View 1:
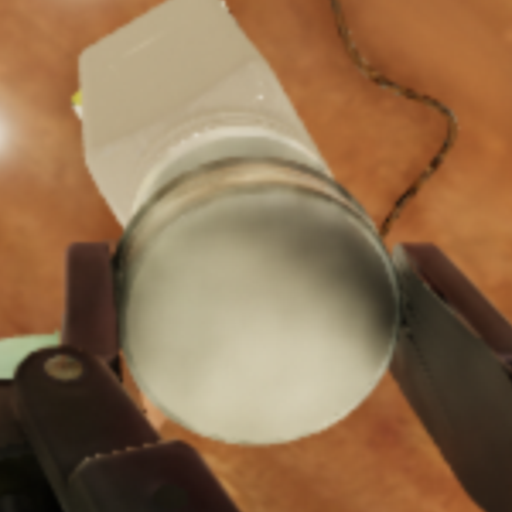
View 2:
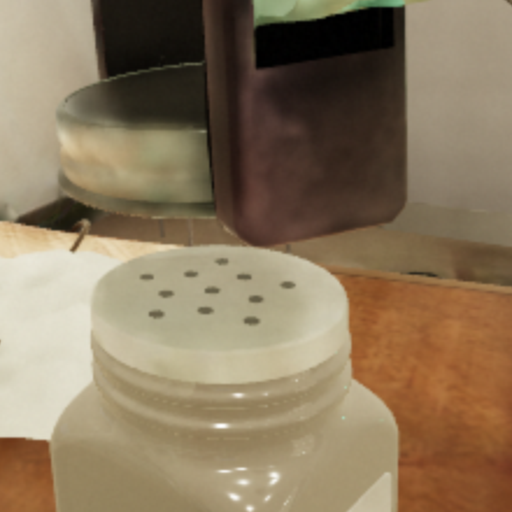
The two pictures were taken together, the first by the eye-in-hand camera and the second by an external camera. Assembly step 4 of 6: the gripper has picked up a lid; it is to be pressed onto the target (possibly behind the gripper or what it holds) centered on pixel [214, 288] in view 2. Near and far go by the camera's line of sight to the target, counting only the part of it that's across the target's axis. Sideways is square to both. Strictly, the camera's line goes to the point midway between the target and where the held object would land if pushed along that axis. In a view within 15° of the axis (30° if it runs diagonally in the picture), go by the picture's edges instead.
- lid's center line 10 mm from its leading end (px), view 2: (203, 98)
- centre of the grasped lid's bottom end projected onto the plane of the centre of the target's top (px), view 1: (224, 231)
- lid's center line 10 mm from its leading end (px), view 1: (258, 316)
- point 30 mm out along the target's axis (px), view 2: (206, 101)
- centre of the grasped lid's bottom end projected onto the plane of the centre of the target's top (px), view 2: (214, 297)
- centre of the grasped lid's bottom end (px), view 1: (246, 287)
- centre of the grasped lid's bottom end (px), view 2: (208, 164)
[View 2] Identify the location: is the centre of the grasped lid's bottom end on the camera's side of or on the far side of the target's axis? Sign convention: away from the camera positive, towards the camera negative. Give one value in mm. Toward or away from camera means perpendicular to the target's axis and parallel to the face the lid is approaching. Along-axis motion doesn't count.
-3.1
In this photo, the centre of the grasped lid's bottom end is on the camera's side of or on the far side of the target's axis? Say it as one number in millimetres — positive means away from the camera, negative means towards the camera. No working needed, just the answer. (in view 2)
-3.1
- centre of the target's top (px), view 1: (240, 237)
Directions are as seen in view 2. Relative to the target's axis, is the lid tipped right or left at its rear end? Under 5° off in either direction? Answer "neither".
neither
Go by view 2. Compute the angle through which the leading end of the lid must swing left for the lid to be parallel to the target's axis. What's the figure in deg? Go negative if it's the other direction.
+2.0
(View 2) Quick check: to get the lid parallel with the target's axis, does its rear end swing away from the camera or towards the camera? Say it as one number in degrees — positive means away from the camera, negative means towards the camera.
+1.4
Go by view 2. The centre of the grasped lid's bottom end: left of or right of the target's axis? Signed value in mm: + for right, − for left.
-0.1
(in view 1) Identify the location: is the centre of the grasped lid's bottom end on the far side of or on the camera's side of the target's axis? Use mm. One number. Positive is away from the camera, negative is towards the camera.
-2.2
